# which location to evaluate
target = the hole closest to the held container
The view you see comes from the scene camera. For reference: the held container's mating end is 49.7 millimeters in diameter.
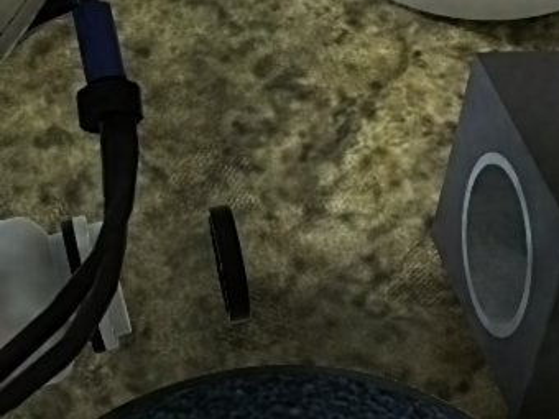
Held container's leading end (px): (116, 276)
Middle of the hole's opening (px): (495, 244)
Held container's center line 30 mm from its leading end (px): (15, 305)
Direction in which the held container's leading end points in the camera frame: [0.94, -0.25, 0.22]
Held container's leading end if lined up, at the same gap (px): (115, 268)
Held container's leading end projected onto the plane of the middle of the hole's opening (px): (497, 251)
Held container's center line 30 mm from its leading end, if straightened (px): (12, 283)
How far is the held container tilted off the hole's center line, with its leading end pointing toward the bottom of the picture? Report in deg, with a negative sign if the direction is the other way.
-12
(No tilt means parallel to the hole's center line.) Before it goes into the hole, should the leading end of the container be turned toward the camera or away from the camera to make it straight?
away
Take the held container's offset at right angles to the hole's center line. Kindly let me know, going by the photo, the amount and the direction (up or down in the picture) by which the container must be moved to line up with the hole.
Up, 2.4 mm
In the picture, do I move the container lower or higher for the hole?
Move it higher in the picture.
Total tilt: 17°
